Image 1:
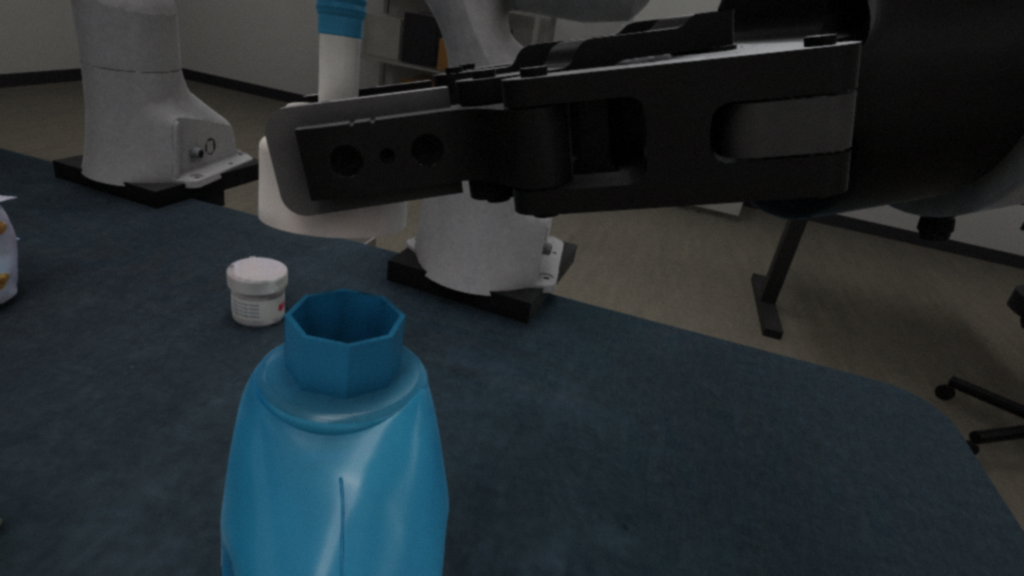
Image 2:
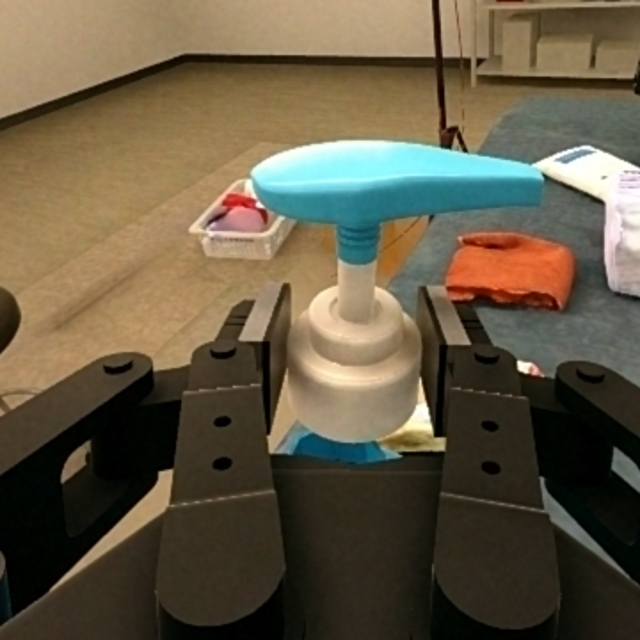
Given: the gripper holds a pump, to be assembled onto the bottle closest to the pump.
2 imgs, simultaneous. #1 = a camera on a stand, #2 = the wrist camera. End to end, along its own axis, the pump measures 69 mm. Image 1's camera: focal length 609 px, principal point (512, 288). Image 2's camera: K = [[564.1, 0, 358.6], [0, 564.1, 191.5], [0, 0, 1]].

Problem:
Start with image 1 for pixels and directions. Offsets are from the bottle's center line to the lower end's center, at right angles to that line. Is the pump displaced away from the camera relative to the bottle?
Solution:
Yes
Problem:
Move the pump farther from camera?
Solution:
No
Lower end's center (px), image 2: (353, 388)
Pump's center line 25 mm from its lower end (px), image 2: (355, 314)
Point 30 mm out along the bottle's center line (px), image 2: (319, 383)
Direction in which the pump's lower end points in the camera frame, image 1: [-0.12, 0.94, 0.32]
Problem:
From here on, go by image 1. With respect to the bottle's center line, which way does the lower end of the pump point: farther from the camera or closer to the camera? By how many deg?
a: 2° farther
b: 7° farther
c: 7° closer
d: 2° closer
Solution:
c
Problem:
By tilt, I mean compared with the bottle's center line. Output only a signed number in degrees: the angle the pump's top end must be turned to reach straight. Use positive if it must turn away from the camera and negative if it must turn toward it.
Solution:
-7
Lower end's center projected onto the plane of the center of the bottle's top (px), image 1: (332, 299)
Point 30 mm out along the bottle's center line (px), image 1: (351, 205)
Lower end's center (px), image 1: (334, 219)
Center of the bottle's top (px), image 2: (332, 462)
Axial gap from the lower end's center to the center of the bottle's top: 23.0 mm
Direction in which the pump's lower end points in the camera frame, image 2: [-0.03, 0.90, 0.43]
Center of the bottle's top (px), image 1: (346, 315)
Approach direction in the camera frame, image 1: [-0.16, 0.89, 0.43]
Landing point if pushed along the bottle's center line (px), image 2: (361, 447)
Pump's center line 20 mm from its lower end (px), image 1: (337, 138)
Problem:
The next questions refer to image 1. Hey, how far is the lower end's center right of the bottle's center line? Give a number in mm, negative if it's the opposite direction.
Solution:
-3.9
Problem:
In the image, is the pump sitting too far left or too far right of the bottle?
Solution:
Left
